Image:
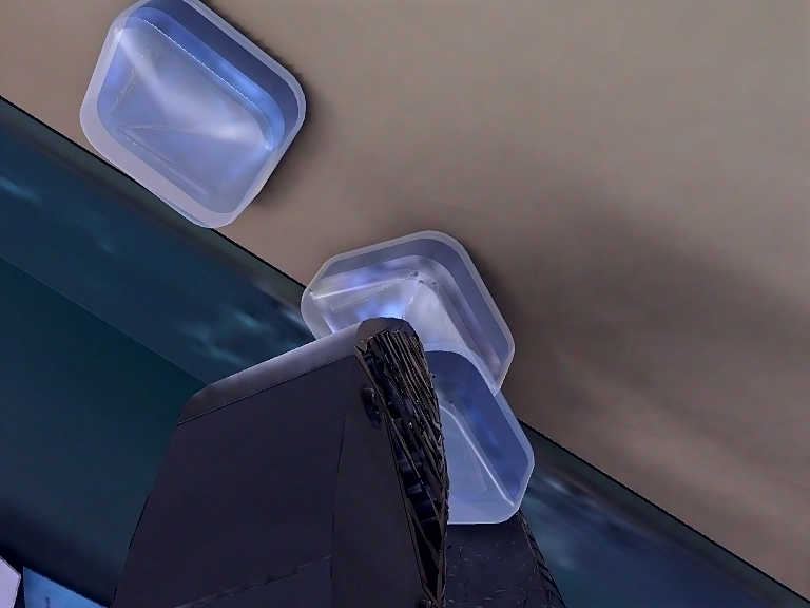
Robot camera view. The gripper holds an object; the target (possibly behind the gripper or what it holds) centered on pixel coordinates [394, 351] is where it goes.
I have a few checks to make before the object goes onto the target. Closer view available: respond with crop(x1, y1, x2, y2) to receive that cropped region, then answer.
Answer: crop(200, 178, 630, 608)
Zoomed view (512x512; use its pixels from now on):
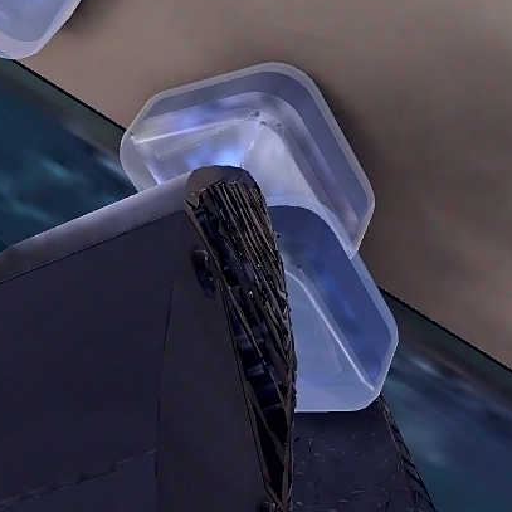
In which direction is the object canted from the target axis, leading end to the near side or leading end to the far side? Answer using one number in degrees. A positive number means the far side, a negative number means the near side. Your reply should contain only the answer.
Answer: -1
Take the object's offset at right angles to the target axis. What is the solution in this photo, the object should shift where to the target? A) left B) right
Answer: A
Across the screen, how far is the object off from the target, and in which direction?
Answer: 12.2 mm to the right
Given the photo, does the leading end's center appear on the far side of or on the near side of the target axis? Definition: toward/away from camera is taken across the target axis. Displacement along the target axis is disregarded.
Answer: far side
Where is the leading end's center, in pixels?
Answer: (277, 277)
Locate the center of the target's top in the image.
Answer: (231, 206)
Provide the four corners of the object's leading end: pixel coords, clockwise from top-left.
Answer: (144, 210), (323, 182), (414, 345), (240, 353)
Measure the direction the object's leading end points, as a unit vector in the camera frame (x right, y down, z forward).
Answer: [0.37, -0.62, 0.69]
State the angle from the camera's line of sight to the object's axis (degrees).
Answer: 51
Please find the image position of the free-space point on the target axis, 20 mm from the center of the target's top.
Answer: (184, 291)
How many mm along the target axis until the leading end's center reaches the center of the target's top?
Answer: 5.9 mm
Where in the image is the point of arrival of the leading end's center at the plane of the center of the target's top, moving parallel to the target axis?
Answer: (289, 252)
